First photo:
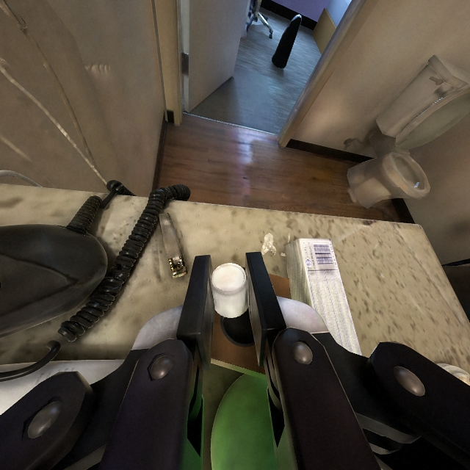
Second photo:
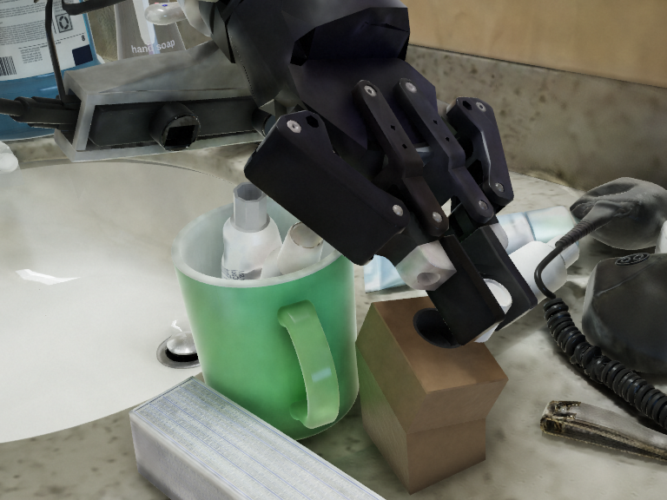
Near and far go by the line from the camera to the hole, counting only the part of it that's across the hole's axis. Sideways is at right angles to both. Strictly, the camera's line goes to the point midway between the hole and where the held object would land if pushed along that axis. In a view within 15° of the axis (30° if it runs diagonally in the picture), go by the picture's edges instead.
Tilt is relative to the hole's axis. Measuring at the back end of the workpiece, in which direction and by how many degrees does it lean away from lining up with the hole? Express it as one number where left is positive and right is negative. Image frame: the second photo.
-8.3°
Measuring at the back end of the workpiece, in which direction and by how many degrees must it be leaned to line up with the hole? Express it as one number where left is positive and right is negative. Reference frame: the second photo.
+8.3°
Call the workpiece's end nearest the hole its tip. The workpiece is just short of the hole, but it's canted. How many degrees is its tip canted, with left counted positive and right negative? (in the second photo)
+8.3°
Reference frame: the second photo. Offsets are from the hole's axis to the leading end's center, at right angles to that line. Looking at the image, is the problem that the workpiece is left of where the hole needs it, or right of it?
It's right of it.
